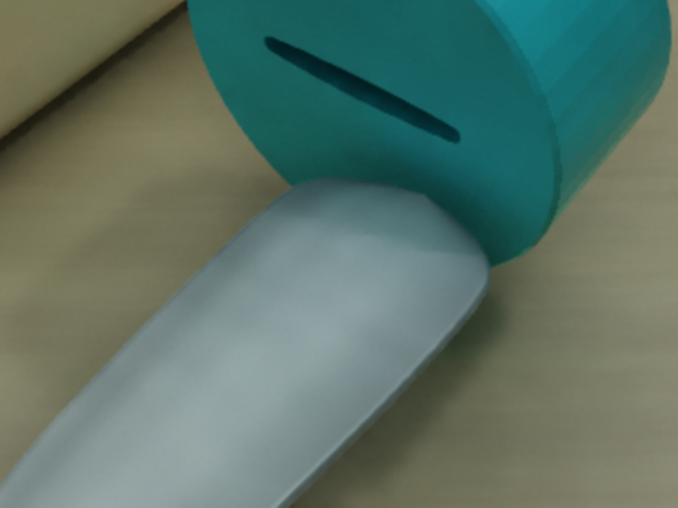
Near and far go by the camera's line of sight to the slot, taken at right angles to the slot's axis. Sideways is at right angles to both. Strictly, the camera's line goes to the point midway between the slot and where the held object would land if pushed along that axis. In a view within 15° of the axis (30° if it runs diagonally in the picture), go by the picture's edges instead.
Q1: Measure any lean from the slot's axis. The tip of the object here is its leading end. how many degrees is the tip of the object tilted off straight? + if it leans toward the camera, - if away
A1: -3.9°
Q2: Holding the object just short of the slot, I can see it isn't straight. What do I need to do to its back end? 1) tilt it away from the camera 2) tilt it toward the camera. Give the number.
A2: 1
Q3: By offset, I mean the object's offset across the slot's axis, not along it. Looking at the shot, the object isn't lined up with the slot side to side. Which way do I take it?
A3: Left
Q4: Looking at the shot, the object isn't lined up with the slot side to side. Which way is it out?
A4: Right
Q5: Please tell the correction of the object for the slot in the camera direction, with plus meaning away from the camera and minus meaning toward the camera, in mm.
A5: -2.5 mm
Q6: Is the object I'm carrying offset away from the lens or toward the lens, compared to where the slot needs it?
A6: It's offset away from the lens.
